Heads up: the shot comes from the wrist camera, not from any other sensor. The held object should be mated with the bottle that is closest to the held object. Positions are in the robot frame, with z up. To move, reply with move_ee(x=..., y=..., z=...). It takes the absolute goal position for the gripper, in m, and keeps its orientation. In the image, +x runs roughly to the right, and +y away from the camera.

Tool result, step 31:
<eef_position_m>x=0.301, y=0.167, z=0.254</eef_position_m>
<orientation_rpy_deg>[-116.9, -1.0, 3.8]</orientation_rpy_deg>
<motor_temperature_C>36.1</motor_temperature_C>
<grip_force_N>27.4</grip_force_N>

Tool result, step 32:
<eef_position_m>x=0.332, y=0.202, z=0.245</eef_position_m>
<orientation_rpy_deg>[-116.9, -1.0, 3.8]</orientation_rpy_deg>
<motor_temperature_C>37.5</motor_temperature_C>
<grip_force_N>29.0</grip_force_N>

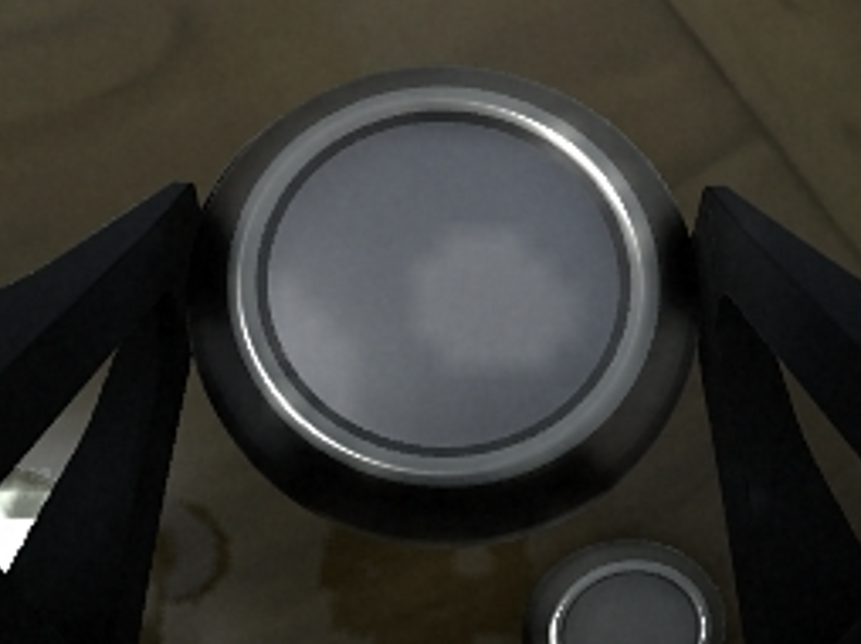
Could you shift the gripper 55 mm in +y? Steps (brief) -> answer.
Now at x=0.332, y=0.202, z=0.245
Move by x=0.000, y=0.055, z=0.000
x: 0.332 + 0.000 = 0.332
y: 0.202 + 0.055 = 0.257
z: 0.245 + 0.000 = 0.245
Final answer: move_ee(x=0.332, y=0.257, z=0.245)
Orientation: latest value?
[-116.9, -1.0, 3.8]
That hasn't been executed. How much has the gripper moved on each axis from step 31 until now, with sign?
x=0.031, y=0.035, z=-0.009
